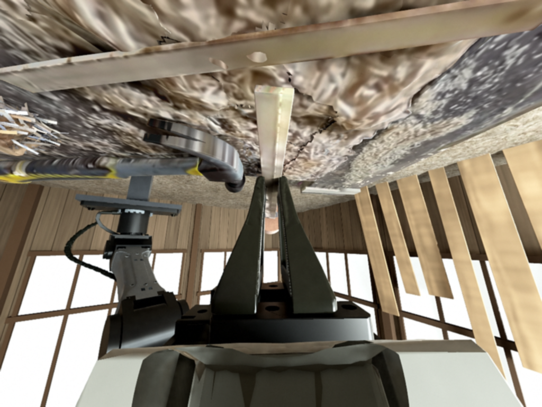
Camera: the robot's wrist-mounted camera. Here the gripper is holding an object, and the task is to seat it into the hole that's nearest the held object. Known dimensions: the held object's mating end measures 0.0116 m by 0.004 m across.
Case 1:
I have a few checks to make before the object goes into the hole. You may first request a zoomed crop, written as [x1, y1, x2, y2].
[220, 160, 320, 260]
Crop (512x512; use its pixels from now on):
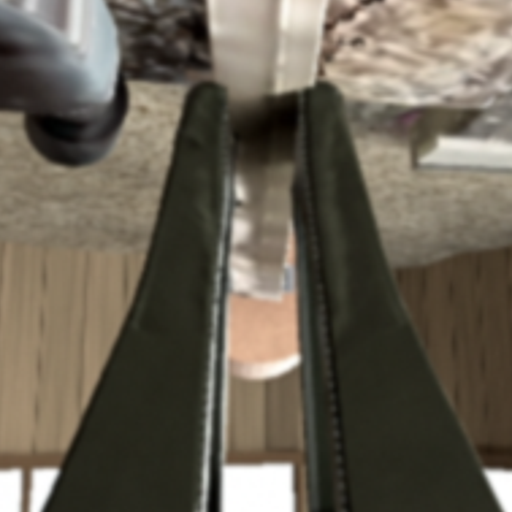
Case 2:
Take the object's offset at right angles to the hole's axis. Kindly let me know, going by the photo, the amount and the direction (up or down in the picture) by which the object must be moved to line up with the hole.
Up, 3 mm
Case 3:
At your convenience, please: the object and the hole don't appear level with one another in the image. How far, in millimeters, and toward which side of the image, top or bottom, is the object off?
Toward the bottom, 3 mm
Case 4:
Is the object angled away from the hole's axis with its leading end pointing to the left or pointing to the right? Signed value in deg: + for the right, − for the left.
+1
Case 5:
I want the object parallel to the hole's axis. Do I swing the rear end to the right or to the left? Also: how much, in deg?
Right, 1°
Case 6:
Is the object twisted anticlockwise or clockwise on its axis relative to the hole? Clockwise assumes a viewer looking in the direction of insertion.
Clockwise
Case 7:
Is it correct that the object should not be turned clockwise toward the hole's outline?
Yes
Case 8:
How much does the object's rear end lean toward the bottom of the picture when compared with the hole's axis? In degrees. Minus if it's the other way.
-10
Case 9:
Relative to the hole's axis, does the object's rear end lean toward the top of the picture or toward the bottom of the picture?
Up
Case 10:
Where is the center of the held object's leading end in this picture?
(257,290)
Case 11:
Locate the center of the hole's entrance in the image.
(259,278)
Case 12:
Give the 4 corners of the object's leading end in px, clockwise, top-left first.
(235,279), (282,284), (280,301), (232,296)
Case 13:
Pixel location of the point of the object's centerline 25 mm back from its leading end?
(258,249)
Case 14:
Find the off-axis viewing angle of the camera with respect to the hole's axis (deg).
10°
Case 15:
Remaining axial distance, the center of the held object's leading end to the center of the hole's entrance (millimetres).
Can't tell exactly from nearly end-on: roughly 0 to 9 mm. A side view would settle it.
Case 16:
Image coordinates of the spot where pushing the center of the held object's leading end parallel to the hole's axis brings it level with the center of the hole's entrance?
(257,291)
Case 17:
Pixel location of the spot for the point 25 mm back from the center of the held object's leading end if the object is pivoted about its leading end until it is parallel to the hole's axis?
(260,270)
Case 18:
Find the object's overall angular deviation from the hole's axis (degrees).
10°
